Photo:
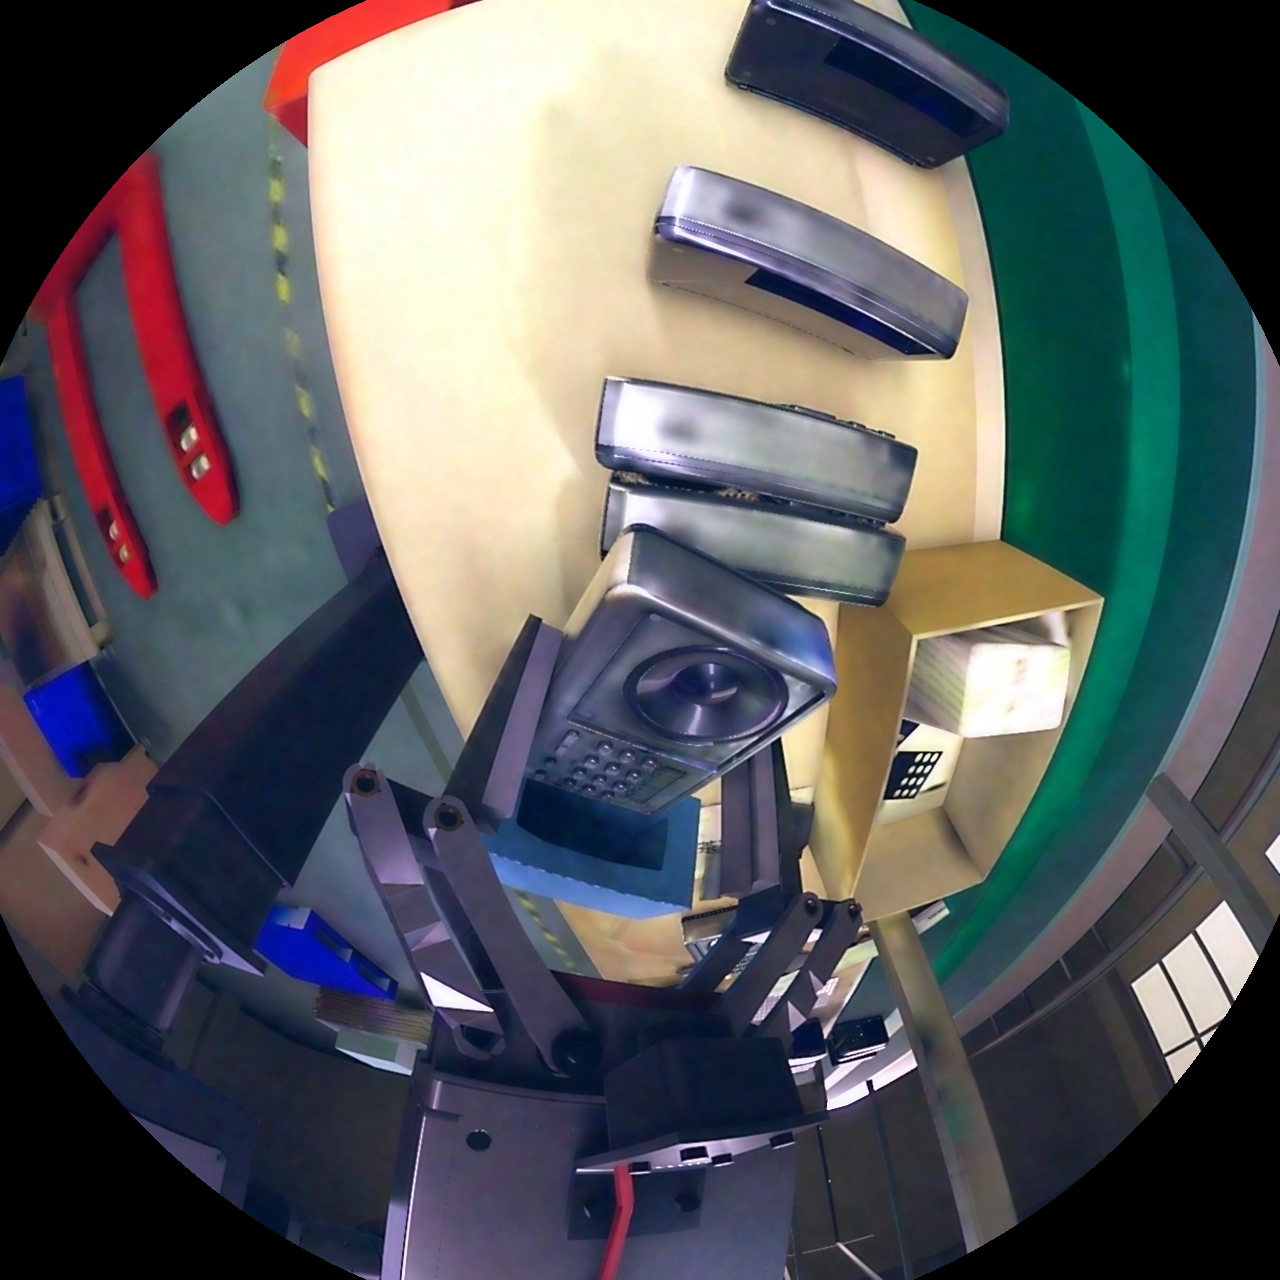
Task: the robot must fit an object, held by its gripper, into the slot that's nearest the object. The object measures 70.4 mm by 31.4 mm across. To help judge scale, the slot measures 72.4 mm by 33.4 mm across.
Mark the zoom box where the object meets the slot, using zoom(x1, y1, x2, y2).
zoom(450, 460, 990, 1000)
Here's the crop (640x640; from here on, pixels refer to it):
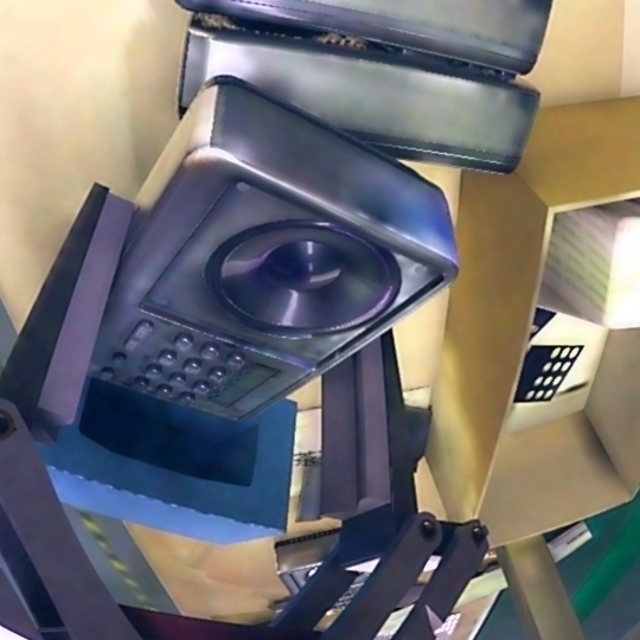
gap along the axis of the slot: 19.4 mm
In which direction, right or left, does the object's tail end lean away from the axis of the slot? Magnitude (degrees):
left, 1 degree
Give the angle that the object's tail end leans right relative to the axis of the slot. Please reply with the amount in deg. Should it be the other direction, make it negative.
-1
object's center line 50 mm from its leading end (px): (224, 300)
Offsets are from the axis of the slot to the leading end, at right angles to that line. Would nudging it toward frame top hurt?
Yes
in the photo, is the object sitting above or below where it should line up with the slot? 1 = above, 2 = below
1
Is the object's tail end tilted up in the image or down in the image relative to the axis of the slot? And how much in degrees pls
up, 1 degree
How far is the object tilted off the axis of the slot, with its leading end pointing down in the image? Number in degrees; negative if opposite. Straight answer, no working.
+1
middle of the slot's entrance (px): (175, 429)
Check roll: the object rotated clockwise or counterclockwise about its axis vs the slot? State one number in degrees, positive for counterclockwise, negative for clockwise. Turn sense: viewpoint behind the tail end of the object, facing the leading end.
+2
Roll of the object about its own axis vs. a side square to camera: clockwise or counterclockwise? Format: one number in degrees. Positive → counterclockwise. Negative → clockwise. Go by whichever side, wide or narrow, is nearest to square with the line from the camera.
+30
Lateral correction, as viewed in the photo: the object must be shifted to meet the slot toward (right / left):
Right
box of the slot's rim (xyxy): [74, 358, 260, 493]
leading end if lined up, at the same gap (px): (197, 414)
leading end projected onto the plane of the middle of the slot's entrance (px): (140, 382)
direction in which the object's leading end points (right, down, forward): [-0.45, 0.58, 0.68]
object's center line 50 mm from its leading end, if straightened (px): (227, 303)
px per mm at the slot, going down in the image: 2.5
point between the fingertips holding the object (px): (240, 246)
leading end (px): (160, 365)
